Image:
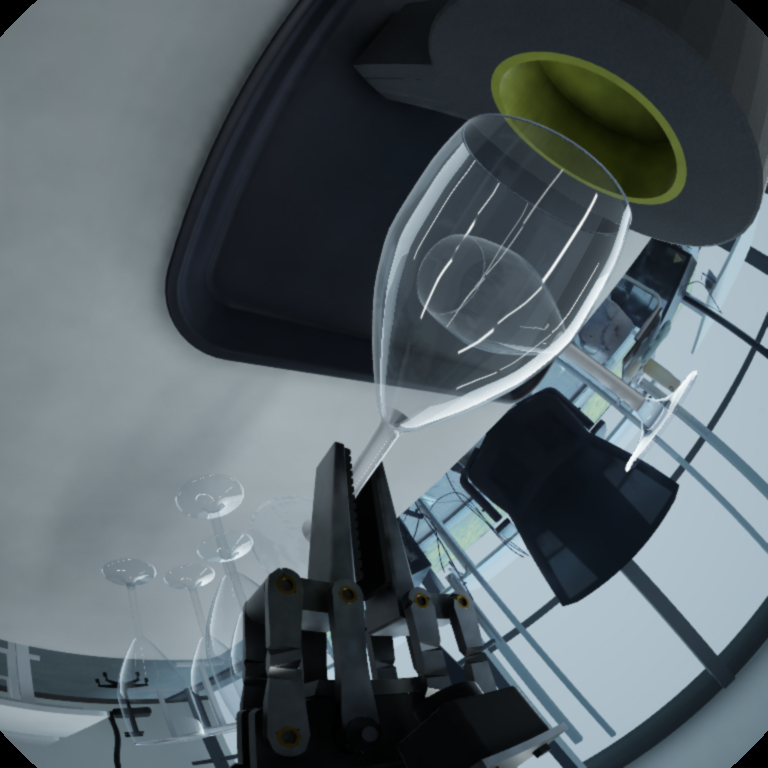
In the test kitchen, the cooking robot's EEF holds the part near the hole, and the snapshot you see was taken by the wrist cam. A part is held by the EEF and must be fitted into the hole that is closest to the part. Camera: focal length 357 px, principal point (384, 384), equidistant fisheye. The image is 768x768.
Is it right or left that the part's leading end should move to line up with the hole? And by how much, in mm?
right, 4.6 mm

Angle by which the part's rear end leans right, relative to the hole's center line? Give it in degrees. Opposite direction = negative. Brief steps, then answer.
Leading end at (545, 177)
50 mm back along its center line: (479, 285)
If it were straight, that would be at (478, 284)
The difference has a component of 1.9 px right
At about 2.77 px/mm, that's 1.9 / 2.77 = 0.7 mm
Its rear end leans asin(0.7 / 50) = 1° that way, so its leading end points left
Answer: 1

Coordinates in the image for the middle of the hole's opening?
(585, 135)

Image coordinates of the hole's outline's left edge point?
(499, 87)

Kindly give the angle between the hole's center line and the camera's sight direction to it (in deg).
57 degrees

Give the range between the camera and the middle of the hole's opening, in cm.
15.8 cm

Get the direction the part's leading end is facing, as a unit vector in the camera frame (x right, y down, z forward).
[0.50, -0.81, -0.30]

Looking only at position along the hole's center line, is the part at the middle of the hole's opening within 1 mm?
no

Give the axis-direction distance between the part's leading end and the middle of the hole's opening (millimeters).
28.1 mm

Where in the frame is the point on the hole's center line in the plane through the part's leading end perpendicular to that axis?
(555, 185)

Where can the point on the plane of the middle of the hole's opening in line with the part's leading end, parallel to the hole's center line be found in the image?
(576, 127)
